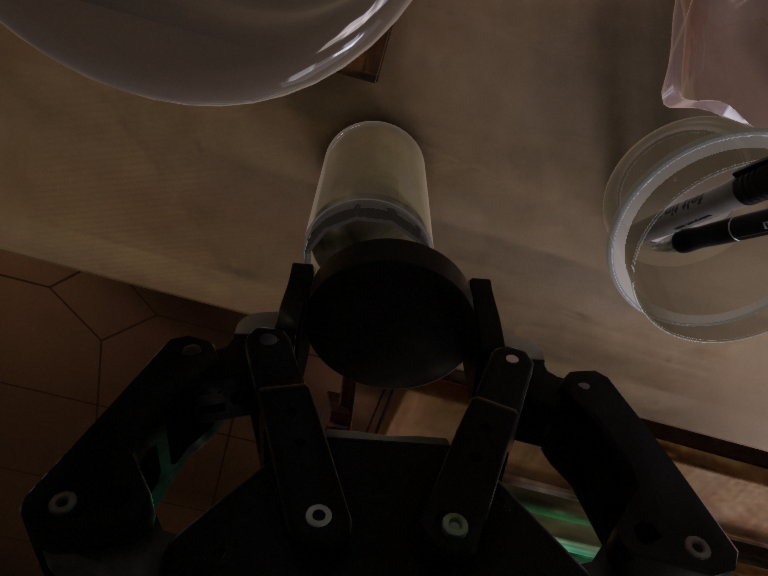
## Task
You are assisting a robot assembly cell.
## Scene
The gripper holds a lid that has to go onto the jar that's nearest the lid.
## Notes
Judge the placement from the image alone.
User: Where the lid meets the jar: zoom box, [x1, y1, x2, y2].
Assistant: [220, 70, 520, 370]
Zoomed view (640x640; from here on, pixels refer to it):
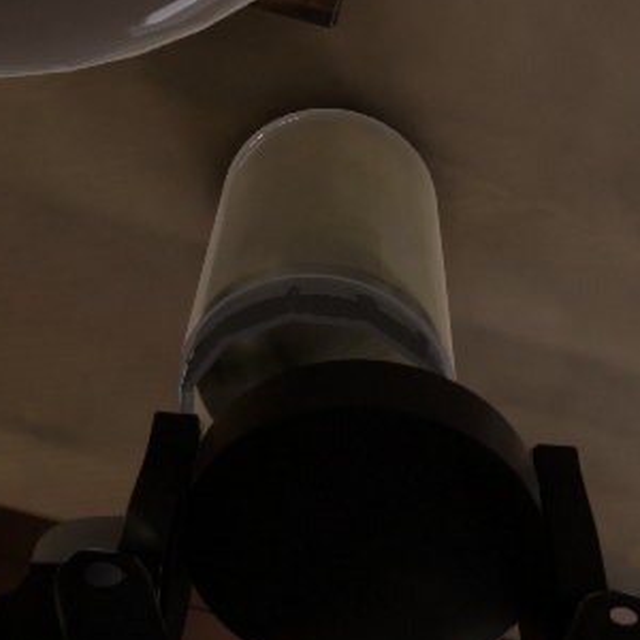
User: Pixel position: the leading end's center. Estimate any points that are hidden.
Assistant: (364, 501)
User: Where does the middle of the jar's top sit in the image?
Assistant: (313, 436)
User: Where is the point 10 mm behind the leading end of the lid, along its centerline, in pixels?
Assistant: (363, 544)
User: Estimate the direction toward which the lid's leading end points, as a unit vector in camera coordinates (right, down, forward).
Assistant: [0.03, -0.59, 0.80]
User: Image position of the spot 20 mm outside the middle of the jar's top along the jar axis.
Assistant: (305, 506)
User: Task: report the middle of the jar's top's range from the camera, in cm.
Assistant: 22.1 cm
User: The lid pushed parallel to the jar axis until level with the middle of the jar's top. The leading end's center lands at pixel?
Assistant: (368, 418)
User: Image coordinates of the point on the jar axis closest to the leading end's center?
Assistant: (304, 520)
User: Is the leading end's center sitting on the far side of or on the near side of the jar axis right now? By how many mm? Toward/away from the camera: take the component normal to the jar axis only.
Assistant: 4.4 mm to the near side
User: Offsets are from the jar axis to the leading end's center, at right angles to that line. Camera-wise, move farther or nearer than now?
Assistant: Farther
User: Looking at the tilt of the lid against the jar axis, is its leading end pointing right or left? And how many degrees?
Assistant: 0°
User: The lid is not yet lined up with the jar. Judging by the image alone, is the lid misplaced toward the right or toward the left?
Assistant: Toward the right
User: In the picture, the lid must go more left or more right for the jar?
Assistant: More left
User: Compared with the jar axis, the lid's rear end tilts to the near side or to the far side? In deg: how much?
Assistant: 3° to the far side
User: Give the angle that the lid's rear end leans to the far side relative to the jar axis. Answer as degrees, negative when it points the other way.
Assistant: 3
